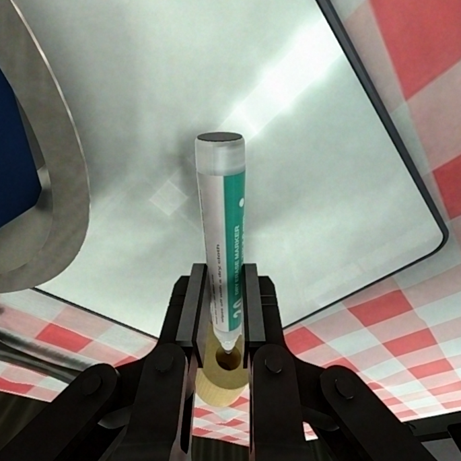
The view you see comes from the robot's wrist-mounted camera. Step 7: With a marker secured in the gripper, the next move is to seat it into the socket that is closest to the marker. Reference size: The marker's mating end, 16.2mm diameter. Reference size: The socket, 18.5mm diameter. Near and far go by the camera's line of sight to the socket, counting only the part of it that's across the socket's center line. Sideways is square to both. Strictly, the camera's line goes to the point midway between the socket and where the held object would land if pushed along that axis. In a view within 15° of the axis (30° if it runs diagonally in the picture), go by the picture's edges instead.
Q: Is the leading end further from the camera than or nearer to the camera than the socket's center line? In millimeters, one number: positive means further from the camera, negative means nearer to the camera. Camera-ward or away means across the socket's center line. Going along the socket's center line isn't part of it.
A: -3.4
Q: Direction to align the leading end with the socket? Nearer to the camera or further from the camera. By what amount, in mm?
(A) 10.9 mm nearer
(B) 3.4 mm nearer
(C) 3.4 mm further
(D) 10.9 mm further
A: C
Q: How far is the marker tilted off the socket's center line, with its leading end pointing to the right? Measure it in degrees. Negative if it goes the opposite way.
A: 14
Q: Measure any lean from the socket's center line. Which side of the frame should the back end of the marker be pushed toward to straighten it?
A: Right
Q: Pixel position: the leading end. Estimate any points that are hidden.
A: (228, 352)
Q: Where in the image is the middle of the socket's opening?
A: (228, 356)
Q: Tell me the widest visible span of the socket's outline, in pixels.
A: 28 px
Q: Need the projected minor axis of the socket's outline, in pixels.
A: 25 px
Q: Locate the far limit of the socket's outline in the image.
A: (233, 345)
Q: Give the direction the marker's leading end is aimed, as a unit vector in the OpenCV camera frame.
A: [0.01, 0.80, 0.61]
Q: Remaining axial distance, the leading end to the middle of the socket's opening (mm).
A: 11.2 mm
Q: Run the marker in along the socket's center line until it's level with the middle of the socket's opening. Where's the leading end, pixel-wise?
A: (224, 360)
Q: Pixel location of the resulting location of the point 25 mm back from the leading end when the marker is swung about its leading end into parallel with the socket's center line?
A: (238, 332)
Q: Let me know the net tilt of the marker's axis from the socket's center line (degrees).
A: 14 degrees
